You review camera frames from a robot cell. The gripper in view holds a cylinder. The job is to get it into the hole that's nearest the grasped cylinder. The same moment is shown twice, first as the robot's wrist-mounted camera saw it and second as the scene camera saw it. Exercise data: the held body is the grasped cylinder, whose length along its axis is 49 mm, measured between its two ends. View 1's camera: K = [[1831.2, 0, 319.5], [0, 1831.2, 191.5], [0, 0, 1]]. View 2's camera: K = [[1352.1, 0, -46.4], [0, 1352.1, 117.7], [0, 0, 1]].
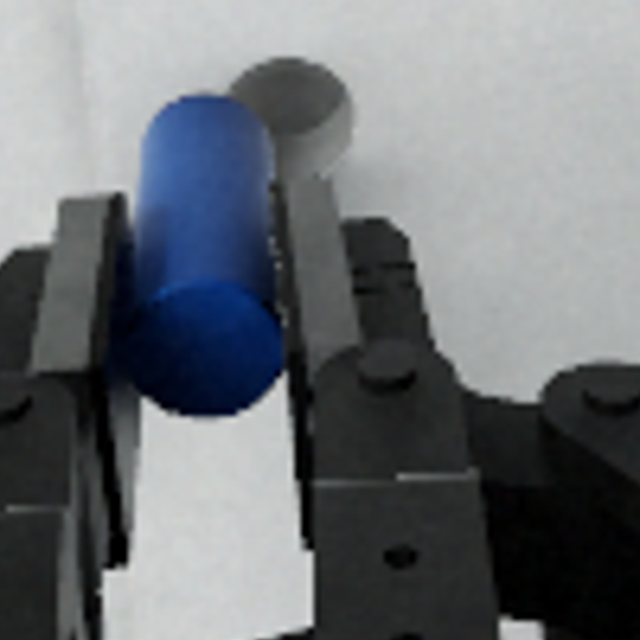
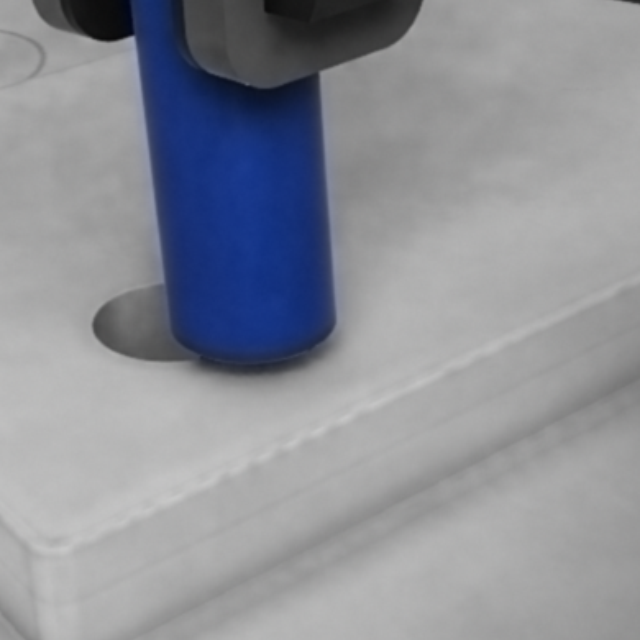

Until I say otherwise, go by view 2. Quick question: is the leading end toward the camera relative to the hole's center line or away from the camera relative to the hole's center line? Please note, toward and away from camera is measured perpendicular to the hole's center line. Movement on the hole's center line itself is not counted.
toward

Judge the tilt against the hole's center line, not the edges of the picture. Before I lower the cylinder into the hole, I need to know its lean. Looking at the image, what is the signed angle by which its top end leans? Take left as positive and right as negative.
2°

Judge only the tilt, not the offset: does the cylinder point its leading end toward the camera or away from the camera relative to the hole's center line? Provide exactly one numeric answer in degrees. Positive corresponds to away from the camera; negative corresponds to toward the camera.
1

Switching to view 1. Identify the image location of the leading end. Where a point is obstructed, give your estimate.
[206, 152]

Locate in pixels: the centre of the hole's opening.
[287, 121]

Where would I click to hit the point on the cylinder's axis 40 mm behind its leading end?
[205, 309]

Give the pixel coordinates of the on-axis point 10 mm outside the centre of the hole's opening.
[290, 156]

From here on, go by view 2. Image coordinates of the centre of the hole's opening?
[172, 318]

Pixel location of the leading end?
[252, 323]

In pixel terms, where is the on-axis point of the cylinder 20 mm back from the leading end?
[234, 137]

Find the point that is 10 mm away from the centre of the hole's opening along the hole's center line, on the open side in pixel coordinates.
[165, 233]

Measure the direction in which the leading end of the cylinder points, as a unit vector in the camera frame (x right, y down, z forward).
[0.16, 0.93, 0.34]

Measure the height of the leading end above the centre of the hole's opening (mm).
2.9 mm

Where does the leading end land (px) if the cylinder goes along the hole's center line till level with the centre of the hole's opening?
[253, 348]

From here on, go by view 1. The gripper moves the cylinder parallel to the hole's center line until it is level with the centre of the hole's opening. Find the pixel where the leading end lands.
[206, 142]
